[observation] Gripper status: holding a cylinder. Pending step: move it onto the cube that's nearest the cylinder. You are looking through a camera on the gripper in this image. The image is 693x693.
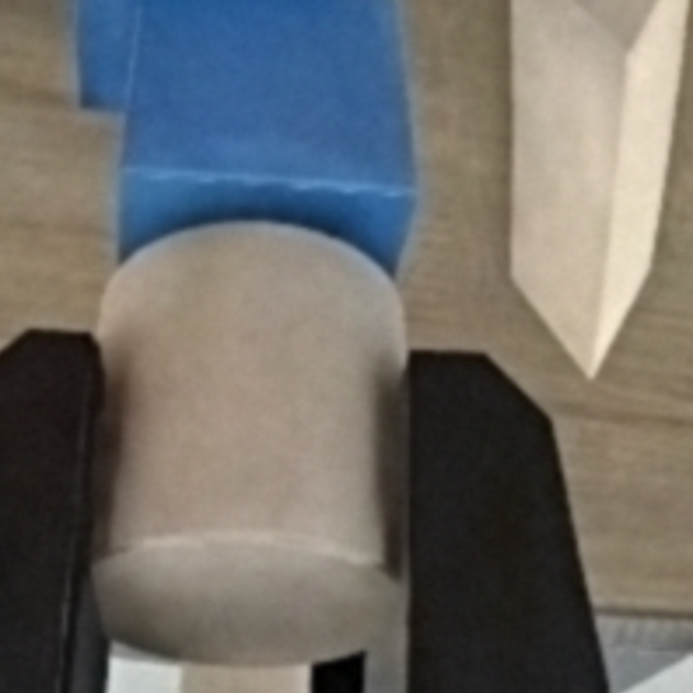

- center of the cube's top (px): (255, 278)
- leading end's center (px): (252, 315)
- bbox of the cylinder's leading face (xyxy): [102, 217, 402, 396]
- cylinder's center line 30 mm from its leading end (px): (239, 606)
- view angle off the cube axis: 54°
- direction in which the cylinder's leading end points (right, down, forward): [0.08, -0.77, 0.64]
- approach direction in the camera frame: [0.08, -0.79, 0.61]
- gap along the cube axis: 3.1 mm
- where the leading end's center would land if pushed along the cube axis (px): (253, 290)
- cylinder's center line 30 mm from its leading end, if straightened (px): (240, 610)
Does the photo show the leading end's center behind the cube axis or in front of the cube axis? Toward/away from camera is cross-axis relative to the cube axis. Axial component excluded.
behind
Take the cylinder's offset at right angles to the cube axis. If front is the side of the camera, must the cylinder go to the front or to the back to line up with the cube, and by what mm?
To the front, 2.0 mm.
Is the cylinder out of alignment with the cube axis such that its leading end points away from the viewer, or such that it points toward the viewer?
away
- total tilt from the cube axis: 2°
